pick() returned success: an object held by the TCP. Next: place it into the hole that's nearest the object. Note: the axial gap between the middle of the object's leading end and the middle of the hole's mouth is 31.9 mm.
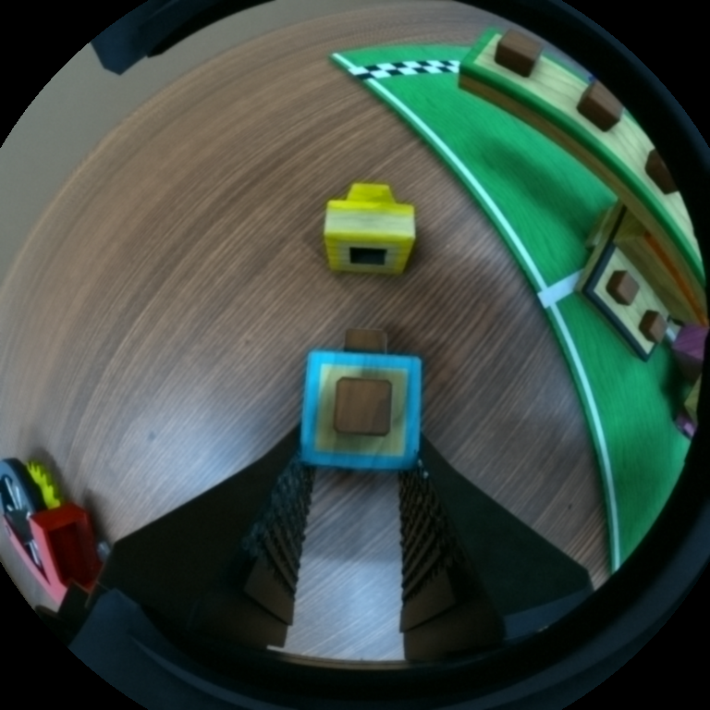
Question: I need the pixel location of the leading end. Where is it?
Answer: [365, 334]
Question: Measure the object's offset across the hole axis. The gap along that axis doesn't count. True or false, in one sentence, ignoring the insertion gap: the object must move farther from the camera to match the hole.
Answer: True, it must move farther from the camera.
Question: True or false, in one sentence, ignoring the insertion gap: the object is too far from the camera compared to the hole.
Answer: False, it is not too far from the camera.
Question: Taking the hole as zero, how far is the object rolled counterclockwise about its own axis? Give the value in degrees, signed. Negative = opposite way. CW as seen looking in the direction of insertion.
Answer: 0
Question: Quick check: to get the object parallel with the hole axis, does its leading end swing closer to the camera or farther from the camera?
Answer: closer
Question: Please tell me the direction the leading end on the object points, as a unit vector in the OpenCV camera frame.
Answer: [0.06, -0.96, 0.28]
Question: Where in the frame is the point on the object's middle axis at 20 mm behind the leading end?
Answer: [362, 392]
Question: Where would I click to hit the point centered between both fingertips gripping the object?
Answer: [359, 432]
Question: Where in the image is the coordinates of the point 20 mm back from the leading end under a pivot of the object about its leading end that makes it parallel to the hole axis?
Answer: [362, 393]
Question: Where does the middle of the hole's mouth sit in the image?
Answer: [367, 256]
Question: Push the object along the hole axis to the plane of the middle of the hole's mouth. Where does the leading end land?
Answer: [369, 250]
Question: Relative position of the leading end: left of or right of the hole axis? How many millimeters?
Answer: 0 mm
